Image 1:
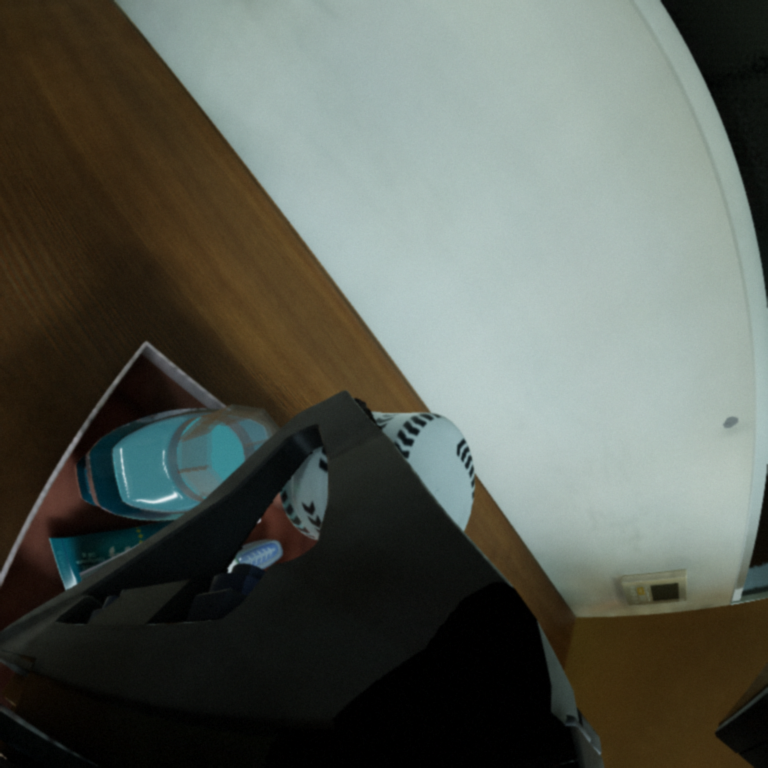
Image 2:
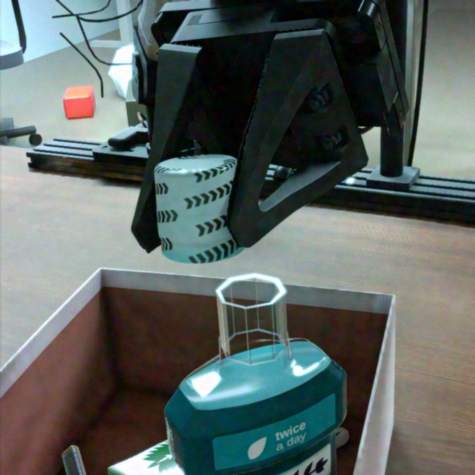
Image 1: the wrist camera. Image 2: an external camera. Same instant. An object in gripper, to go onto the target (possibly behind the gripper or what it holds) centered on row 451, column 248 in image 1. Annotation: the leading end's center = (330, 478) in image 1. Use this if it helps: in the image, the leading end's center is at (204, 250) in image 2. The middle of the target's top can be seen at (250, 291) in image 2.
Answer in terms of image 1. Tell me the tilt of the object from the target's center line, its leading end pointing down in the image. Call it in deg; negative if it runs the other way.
-8
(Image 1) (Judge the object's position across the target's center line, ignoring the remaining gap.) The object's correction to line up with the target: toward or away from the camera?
Toward
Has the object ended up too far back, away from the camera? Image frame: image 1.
Yes
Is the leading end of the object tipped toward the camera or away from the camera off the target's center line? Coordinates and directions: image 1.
away
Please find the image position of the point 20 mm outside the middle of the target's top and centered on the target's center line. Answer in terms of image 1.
(288, 443)
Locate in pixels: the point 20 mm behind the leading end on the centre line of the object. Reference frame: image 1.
(387, 485)
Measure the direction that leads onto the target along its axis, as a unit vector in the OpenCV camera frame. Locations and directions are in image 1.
[-0.73, 0.23, 0.64]
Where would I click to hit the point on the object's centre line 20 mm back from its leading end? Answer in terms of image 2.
(199, 198)
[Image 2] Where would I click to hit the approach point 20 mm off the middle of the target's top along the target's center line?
(247, 243)
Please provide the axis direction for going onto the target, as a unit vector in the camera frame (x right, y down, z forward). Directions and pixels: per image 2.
[0.06, 0.90, 0.42]
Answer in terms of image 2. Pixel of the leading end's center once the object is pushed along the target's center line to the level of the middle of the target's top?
(208, 288)
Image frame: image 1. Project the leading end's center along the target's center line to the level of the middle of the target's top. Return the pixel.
(294, 481)
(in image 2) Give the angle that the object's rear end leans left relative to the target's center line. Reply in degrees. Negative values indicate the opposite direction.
0
